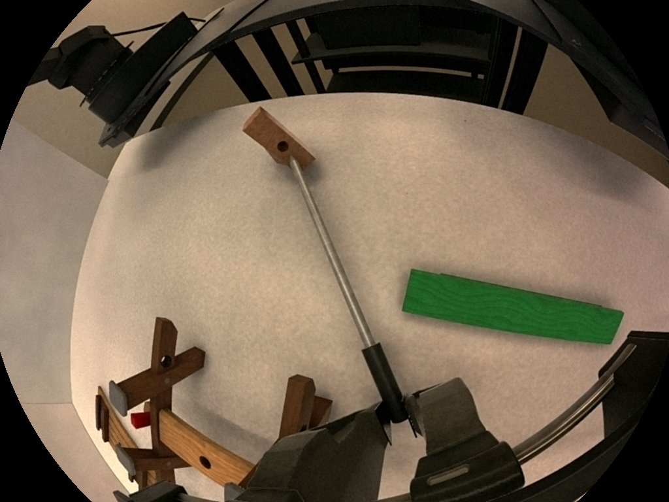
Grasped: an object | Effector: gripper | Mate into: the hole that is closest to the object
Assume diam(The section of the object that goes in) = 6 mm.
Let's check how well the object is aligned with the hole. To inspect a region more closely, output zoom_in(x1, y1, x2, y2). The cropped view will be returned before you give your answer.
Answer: zoom_in(240, 110, 340, 210)
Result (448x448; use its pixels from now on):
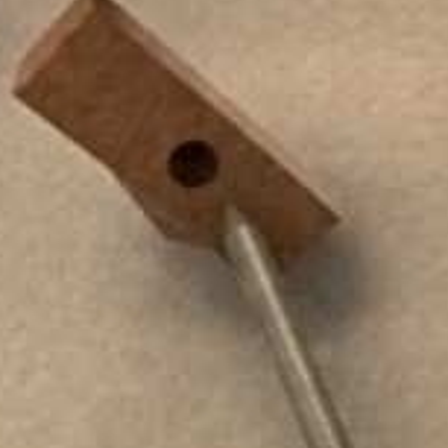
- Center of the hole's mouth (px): (193, 164)
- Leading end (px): (231, 210)
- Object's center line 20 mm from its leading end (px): (266, 294)
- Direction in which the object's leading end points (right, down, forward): [-0.37, -0.87, 0.34]
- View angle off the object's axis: 46°
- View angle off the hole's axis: 18°
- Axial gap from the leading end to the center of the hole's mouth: 2.3 mm
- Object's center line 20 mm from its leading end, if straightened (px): (248, 254)
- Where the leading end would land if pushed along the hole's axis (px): (229, 205)

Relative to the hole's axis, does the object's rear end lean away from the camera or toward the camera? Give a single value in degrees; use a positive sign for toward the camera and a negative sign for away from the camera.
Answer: -24

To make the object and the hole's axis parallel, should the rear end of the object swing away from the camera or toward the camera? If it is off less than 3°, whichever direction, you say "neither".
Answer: Toward

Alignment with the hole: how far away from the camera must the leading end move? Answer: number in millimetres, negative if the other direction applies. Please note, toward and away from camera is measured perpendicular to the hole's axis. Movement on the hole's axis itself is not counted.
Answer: -9.3
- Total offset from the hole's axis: 9.8 mm
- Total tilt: 24°
